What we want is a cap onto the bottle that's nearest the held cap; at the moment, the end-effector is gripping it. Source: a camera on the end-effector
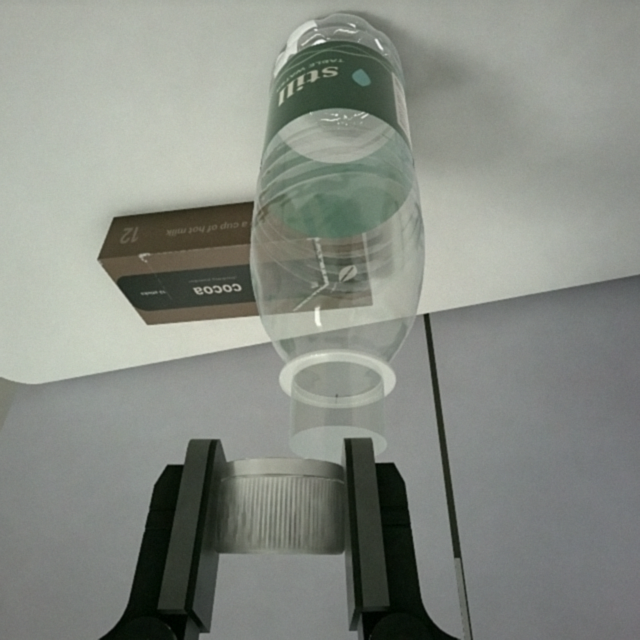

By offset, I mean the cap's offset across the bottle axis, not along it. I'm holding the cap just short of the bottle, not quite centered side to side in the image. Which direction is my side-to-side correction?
Rightward.

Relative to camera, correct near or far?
Far

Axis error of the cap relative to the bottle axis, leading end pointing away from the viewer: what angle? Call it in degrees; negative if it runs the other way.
-10

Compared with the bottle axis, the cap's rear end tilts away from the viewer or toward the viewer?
away
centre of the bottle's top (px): (337, 445)
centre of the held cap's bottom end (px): (283, 467)
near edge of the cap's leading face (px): (280, 456)
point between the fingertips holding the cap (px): (282, 478)
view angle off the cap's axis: 81°
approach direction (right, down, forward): [0.01, -0.82, 0.58]
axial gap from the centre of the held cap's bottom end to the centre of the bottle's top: 6.3 mm
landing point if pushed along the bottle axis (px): (284, 443)
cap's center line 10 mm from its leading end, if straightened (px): (281, 508)
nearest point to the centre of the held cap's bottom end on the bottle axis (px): (337, 469)
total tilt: 10°
